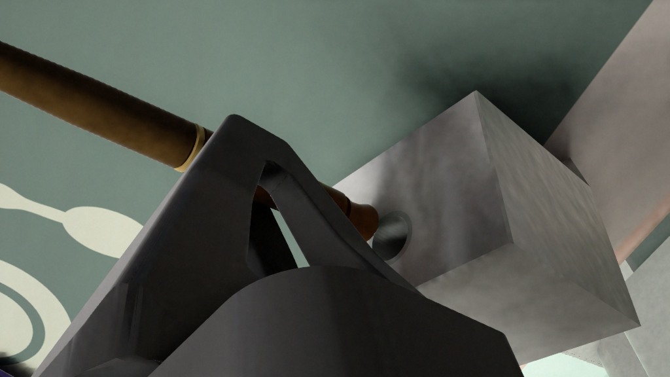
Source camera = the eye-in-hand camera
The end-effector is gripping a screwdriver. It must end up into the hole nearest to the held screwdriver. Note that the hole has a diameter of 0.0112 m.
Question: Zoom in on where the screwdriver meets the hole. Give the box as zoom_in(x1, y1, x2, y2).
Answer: zoom_in(320, 170, 440, 290)
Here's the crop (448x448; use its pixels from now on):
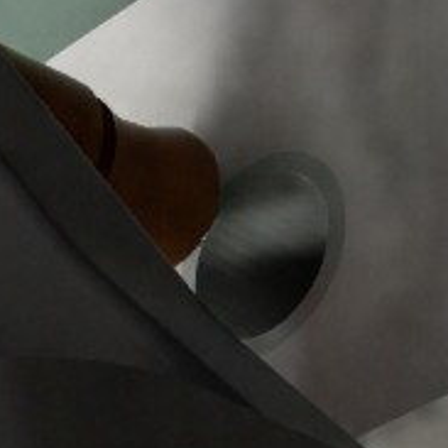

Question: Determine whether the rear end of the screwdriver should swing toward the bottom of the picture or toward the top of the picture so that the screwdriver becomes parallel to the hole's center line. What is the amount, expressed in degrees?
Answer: 4 degrees up

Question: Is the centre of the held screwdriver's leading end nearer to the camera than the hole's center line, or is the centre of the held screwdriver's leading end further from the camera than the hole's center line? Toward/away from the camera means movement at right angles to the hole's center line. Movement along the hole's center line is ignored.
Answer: Further

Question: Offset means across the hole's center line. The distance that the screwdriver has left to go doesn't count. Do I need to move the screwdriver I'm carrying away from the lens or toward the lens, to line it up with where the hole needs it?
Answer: I need to move it toward the lens.
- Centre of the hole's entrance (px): (260, 254)
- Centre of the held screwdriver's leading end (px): (169, 205)
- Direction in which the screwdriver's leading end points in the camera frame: [0.72, 0.34, 0.60]
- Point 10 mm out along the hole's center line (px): (146, 193)
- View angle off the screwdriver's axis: 49 degrees
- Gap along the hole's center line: 4.1 mm
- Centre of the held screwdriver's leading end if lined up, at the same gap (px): (214, 229)
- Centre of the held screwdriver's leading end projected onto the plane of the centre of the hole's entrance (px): (214, 229)
